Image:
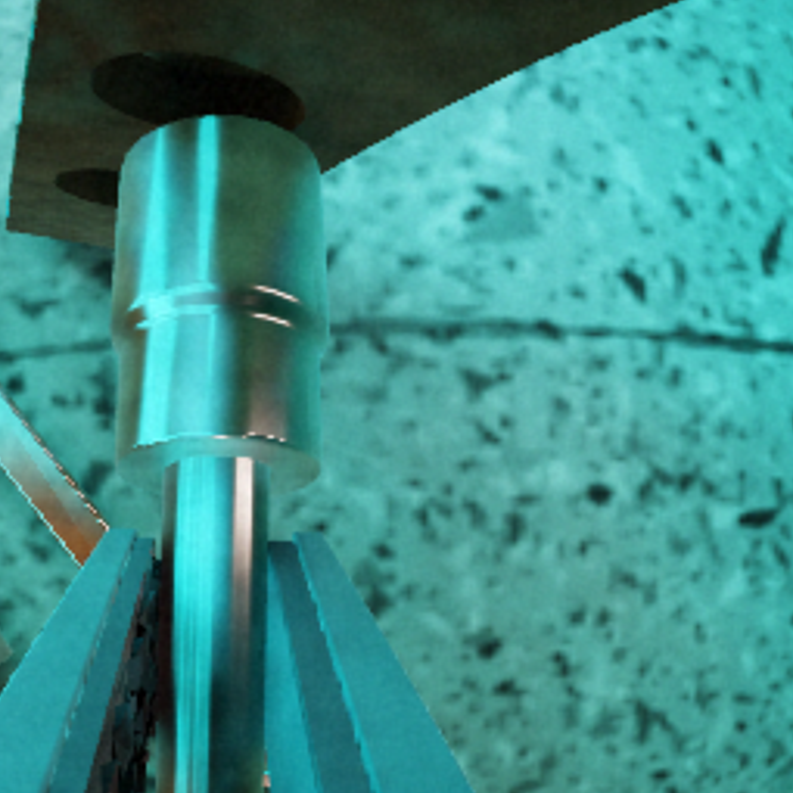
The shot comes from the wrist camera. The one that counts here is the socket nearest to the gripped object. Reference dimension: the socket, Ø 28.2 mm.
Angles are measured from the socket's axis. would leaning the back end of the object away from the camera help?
yes

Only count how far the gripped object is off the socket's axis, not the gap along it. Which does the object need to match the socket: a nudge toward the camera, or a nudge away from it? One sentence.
It needs a nudge toward the camera.

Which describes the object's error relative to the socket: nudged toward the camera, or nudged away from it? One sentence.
It's nudged away from the camera.

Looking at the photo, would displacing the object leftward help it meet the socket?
Yes

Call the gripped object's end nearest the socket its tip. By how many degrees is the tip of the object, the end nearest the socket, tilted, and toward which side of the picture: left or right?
7° to the left

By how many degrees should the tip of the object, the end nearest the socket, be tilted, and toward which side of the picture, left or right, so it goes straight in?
7° to the right
